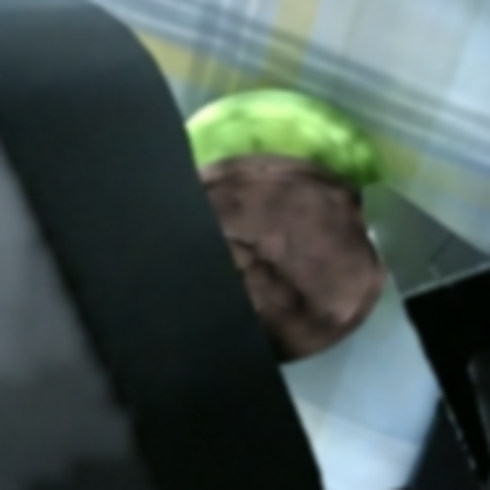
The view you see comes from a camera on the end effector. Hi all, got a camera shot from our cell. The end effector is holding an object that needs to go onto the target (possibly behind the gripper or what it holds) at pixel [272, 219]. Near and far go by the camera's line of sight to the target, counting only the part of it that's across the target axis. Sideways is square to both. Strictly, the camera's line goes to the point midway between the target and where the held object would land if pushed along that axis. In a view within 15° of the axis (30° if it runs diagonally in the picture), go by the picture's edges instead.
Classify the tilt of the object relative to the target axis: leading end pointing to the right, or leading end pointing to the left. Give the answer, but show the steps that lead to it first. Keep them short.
Leading end at (260, 255)
10 mm back along its center line: (259, 286)
If it were straight, that would be at (247, 285)
The difference has a component of 11.1 px to the right
At about 6.01 px/mm, that's 11.1 / 6.01 = 1.8 mm
Its tail end leans asin(1.8 / 10) = 10° that way, so its leading end points to the left
Answer: Left

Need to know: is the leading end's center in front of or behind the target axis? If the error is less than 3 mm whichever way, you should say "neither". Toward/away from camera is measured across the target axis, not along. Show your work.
Leading end at (260, 255), target at (272, 219)
Gap along the axis ≈ 6.2 mm
Pushed straight on, it lands at (268, 238)
Its miss has a component of 19.4 px away from the viewer
Scale that way ≈ 4.81 px/mm
Offset = 19.4 / 4.81 = 4.0 mm
Answer: Behind

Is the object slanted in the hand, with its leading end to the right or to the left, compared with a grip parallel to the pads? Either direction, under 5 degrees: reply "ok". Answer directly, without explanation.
ok

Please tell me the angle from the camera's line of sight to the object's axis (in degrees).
31 degrees

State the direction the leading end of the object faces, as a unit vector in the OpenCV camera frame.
[-0.01, -0.53, 0.85]
